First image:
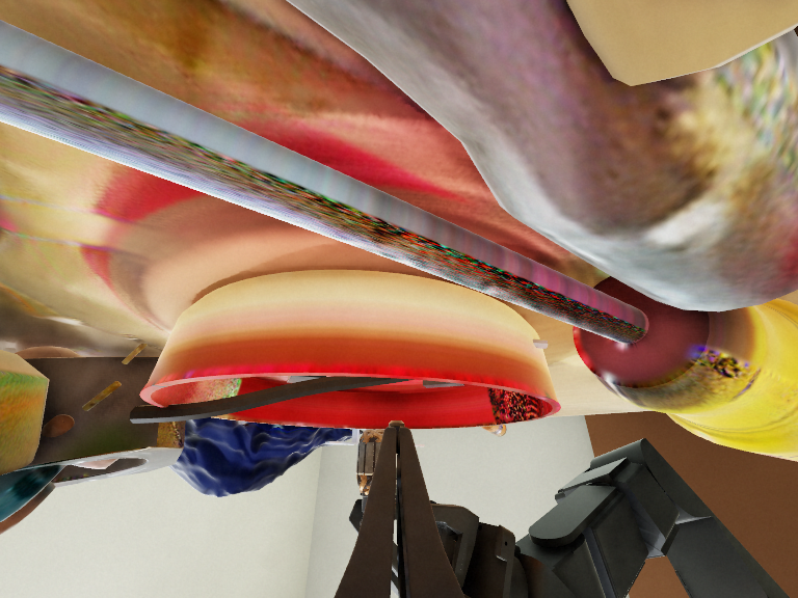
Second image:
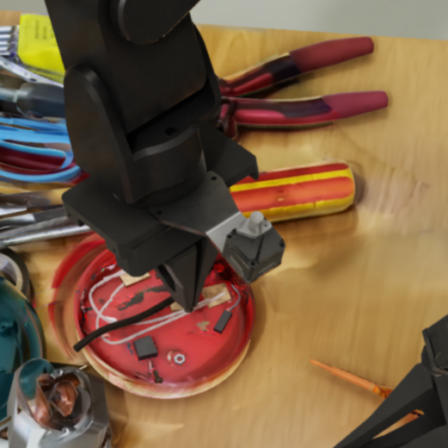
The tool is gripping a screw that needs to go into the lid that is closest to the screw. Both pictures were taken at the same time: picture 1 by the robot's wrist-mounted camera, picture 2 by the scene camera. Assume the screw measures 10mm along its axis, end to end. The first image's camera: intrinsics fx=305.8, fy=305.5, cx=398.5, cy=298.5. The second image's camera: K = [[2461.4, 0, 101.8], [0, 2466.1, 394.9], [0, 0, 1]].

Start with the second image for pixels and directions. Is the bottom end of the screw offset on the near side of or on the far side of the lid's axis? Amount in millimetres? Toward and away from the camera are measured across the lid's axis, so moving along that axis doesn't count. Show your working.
The second image: leading end at (188, 310), lid at (164, 308)
The first image: leading end at (396, 420), lid at (363, 414)
Let g be the gap along the axis, d the offset away from the second image's camera, and s the offset to the right in the second image
s ≈ 14.7 mm
In the second image it looks 0.0 mm out along the axis: 0.54 g + 0.84 d - 0.01 s = 0.0
In the first image it looks 1.7 mm out along the axis: 0.99 g - 0.09 d + 0.07 s = 1.7
Solving: g = 0.7 mm, d = -0.2 mm
Answer: Near side, 0.2 mm
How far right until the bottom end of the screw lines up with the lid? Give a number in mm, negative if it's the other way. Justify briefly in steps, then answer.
Leading end at (188, 310), lid at (164, 308)
Gap along the axis ≈ 0.6 mm
Pushed straight in, it lands at (188, 310)
Its miss has a component of 23.8 px right
Scale that way ≈ 1.63 px/mm
Offset = 23.8 / 1.63 = 14.6 mm
Answer: -14.6
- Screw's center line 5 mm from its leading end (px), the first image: (396, 436)
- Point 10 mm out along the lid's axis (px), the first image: (361, 450)
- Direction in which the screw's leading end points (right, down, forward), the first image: [0.02, -0.86, 0.52]
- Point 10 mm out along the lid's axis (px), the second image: (165, 300)
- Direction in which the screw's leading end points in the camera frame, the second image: [0.03, 0.55, 0.83]
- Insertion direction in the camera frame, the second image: [-0.01, 0.51, 0.86]
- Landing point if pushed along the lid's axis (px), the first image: (396, 418)
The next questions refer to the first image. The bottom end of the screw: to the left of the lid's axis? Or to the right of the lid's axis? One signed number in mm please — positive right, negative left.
10.9
